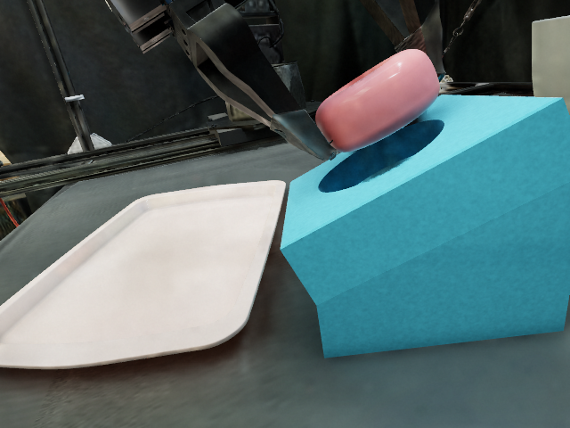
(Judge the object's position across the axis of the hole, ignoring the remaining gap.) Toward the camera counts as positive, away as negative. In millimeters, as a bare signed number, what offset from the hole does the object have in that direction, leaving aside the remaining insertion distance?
-15.9
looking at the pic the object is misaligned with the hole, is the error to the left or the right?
to the right
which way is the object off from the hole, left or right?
right
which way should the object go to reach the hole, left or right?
left
